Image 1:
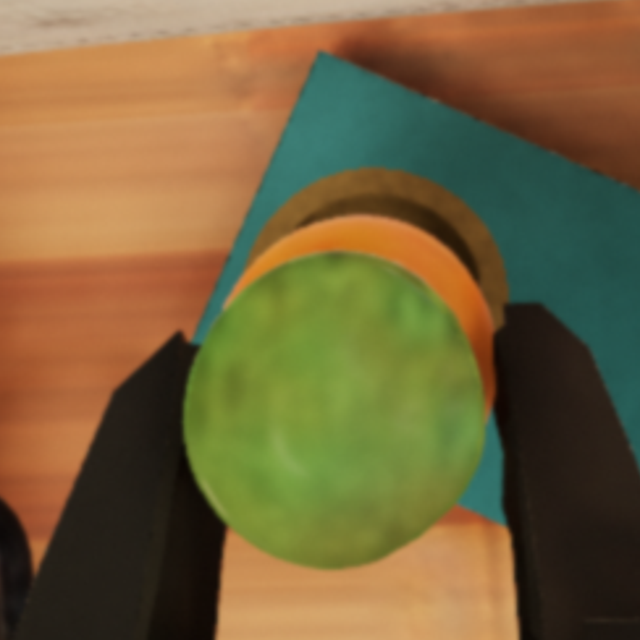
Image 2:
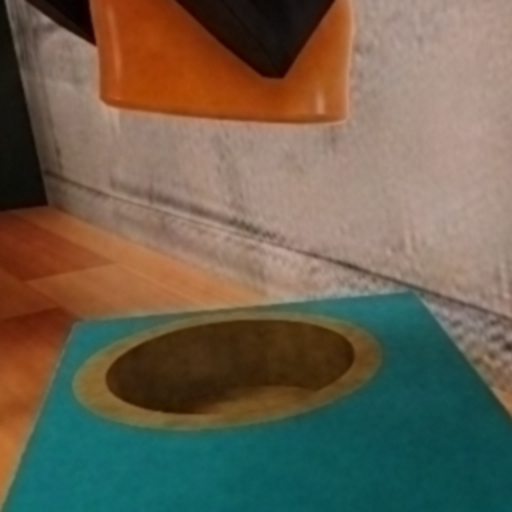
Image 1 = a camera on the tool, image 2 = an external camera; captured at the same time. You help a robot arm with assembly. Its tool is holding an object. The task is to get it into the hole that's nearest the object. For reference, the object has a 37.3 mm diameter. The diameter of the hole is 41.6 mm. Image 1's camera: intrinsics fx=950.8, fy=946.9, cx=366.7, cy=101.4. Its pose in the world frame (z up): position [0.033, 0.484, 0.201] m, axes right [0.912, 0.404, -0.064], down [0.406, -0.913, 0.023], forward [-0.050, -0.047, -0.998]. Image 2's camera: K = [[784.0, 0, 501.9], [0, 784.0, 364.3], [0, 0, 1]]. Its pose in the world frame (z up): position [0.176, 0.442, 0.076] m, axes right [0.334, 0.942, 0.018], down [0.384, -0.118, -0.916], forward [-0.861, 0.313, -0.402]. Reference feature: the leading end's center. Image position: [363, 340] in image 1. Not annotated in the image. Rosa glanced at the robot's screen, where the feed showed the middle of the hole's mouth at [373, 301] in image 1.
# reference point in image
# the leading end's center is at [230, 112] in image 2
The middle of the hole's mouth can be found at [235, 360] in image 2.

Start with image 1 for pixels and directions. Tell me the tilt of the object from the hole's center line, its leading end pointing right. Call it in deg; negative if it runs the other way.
0
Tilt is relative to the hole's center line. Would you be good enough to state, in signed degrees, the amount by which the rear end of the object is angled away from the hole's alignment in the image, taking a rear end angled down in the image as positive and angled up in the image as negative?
-6°
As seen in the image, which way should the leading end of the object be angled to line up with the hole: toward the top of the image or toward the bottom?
top
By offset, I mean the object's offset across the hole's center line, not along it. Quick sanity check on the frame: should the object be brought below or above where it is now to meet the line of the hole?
Below
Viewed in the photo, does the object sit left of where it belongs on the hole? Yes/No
No
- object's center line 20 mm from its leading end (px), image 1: [352, 367]
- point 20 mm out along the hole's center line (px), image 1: [367, 328]
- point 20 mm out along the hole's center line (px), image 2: [221, 249]
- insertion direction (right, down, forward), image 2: [-0.02, 0.92, 0.40]
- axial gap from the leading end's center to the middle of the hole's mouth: 4.17 cm
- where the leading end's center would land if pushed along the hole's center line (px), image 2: [258, 355]
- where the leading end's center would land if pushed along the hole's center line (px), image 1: [378, 280]
